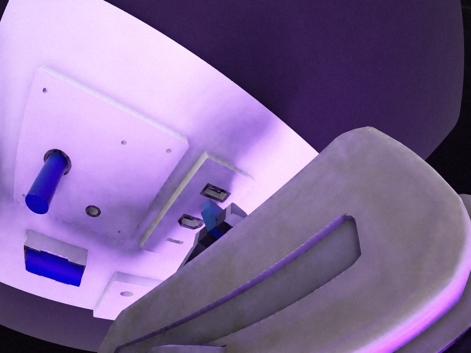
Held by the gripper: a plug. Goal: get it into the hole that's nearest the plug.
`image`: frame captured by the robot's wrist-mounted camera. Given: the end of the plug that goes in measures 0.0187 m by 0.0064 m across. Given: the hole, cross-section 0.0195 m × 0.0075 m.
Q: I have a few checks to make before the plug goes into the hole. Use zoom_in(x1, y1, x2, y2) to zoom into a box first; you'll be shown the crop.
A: zoom_in(150, 160, 250, 260)
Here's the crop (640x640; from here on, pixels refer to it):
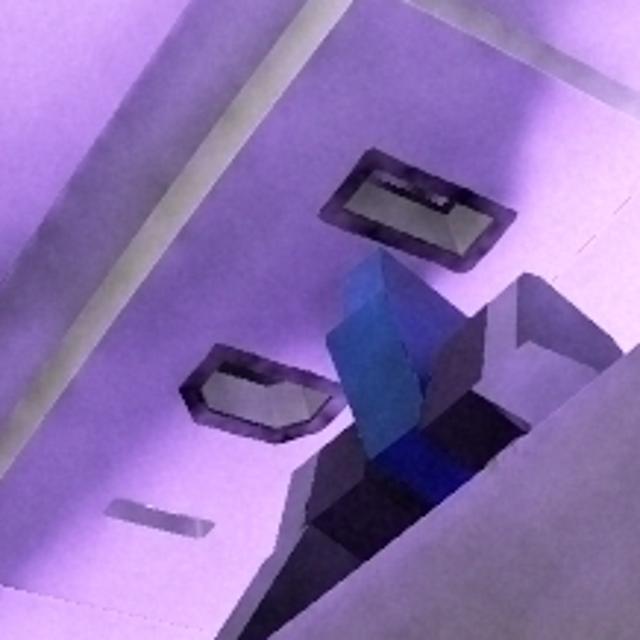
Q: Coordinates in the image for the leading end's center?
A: x=417, y=306
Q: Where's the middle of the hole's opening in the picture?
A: x=420, y=215
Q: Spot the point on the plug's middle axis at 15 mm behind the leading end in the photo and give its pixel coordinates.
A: x=425, y=388
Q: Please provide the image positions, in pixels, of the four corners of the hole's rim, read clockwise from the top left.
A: x=375, y=167, x=498, y=220, x=463, y=259, x=340, y=210
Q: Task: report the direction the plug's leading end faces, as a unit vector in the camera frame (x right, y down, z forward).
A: [-0.13, -0.48, 0.87]
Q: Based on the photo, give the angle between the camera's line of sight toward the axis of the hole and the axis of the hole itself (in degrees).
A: 44
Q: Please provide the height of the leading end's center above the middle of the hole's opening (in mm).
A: 12.4
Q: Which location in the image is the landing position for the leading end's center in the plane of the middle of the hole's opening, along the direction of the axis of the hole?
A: x=394, y=237
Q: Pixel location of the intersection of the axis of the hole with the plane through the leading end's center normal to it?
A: x=445, y=284
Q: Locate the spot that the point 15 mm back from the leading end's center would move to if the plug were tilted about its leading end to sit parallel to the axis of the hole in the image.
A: x=448, y=400
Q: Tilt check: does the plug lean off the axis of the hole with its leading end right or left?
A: Right
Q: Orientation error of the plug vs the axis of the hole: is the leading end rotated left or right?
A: Right
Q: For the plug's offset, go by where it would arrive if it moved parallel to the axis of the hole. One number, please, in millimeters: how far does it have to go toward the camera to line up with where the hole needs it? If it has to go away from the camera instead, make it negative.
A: +2.1 mm
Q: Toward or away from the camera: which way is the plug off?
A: Away from the camera
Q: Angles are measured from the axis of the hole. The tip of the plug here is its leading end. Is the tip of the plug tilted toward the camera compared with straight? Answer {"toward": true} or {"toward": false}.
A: {"toward": false}
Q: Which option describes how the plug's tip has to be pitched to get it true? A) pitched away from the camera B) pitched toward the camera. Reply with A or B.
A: B
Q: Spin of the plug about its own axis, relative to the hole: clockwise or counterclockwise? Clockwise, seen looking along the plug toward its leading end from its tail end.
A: Clockwise
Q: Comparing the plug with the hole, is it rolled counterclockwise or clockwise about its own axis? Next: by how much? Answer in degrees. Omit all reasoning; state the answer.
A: 11 deg clockwise
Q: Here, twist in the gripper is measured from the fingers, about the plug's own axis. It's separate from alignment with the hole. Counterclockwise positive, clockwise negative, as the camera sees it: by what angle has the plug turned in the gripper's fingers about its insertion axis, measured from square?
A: -3°
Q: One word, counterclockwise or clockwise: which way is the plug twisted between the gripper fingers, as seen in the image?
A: clockwise
